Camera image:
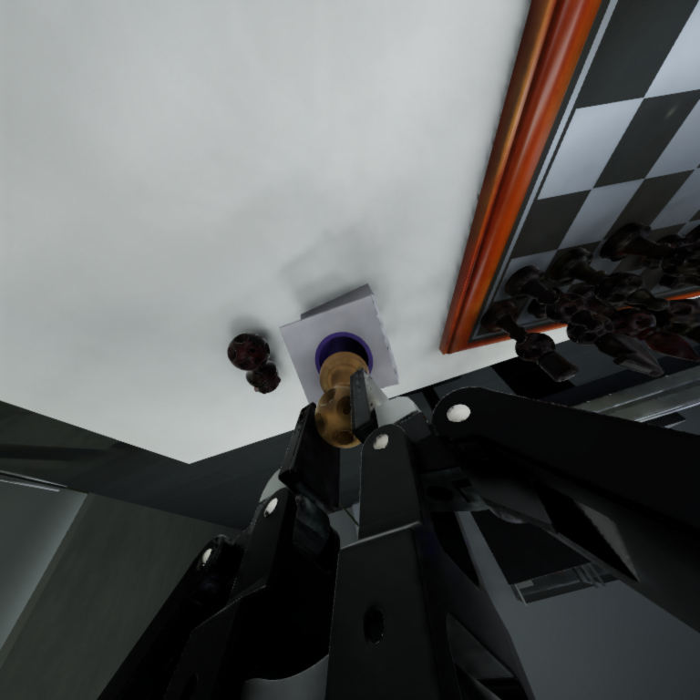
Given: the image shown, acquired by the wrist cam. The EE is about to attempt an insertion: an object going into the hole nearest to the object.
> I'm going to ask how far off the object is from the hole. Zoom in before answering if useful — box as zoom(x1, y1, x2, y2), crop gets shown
zoom(280, 330, 430, 480)
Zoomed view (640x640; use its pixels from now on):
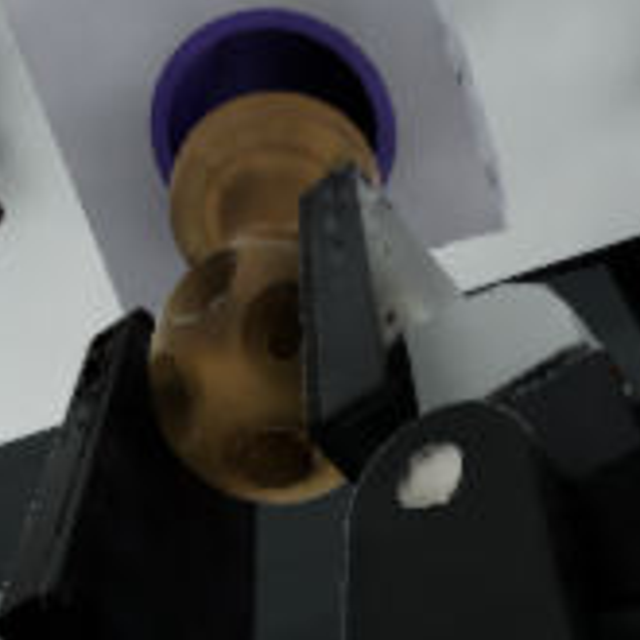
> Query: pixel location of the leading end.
(276, 188)
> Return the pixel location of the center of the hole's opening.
(270, 133)
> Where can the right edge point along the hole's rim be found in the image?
(377, 138)
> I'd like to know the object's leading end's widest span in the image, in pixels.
207
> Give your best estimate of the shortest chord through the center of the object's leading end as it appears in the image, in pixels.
190
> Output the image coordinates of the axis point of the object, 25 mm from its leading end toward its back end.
(271, 271)
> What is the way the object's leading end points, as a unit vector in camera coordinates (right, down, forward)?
[0.00, -0.29, 0.96]
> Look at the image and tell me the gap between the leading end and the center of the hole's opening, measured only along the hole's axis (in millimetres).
6
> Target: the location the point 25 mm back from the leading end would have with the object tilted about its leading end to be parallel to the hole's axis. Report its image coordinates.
(236, 256)
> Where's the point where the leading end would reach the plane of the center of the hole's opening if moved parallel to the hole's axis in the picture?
(284, 175)
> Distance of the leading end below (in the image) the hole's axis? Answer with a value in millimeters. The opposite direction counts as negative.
6
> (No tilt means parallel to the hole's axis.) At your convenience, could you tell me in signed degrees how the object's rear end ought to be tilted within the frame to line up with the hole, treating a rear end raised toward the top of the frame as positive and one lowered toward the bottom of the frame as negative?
+4°
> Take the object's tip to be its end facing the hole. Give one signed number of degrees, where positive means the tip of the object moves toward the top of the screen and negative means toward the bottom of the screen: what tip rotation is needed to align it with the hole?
-4
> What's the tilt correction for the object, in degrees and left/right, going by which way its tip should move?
9° right
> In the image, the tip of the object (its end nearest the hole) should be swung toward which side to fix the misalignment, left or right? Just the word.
right
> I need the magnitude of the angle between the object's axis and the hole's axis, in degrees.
10
